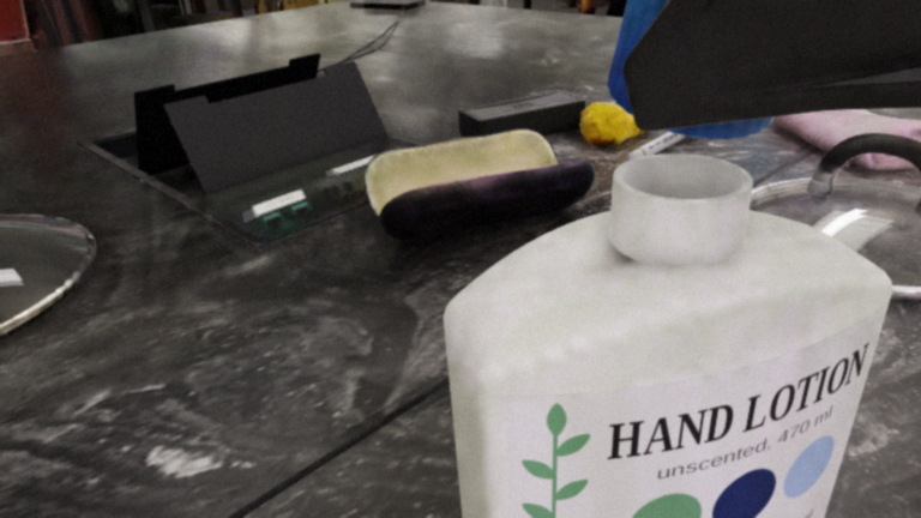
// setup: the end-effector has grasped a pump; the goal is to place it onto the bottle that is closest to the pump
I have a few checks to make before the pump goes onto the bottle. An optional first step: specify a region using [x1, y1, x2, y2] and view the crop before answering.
[540, 0, 860, 320]
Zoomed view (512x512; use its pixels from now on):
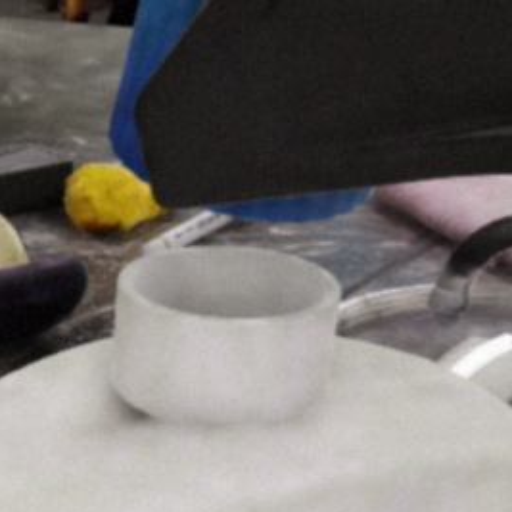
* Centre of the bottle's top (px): [226, 280]
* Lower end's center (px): [238, 157]
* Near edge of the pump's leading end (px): [226, 219]
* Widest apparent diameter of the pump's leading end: 272 px
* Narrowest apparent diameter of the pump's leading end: 115 px
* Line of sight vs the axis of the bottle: 69°
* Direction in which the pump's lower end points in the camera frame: [-0.07, 0.76, 0.65]
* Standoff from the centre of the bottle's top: 0.016 m
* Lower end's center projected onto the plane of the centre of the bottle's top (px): [224, 285]
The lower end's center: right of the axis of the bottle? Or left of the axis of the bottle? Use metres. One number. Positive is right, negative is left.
0.000
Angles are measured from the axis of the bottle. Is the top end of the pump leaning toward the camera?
Yes
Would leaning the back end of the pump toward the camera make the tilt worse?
Yes
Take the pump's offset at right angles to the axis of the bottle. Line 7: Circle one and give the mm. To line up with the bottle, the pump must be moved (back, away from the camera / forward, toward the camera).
Back, away from the camera, 2 mm
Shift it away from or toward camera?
Away
